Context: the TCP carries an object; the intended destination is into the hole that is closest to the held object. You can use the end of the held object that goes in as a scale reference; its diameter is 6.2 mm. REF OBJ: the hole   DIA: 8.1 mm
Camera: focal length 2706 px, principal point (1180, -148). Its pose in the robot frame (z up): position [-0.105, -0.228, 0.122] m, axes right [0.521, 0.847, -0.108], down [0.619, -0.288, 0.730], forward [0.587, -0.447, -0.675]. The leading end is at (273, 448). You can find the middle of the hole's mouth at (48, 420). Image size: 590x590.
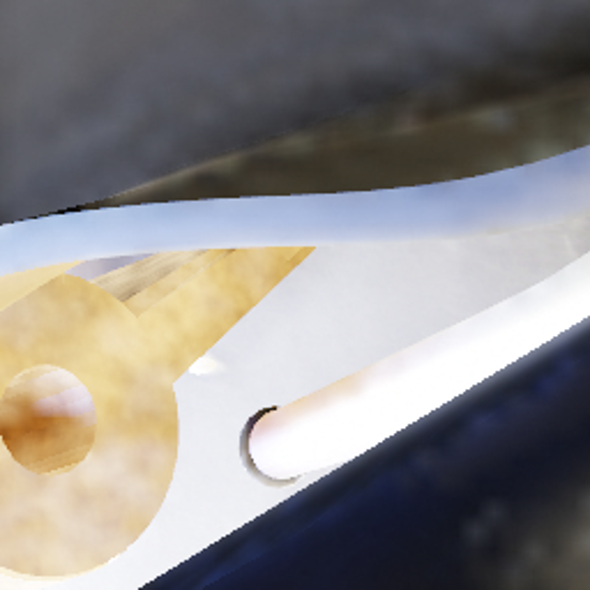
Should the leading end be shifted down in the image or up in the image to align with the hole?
Up
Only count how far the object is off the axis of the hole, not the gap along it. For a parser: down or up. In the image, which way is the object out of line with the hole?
down
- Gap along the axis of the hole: 10 mm
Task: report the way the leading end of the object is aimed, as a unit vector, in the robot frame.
[0.17, -0.98, -0.06]
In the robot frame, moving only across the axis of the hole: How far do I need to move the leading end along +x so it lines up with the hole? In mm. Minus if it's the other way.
-12
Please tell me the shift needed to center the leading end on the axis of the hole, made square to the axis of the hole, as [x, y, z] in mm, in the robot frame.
[-12.3, -0.6, 1.9]
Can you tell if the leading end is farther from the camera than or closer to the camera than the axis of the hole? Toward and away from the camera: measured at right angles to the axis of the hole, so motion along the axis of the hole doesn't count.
Farther
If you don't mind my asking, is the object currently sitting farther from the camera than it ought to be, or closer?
farther
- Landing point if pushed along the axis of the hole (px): (187, 476)
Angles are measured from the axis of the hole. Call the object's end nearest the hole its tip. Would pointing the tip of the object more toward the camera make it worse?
No
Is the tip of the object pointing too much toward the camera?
No
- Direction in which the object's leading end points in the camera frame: [-0.74, 0.34, 0.58]
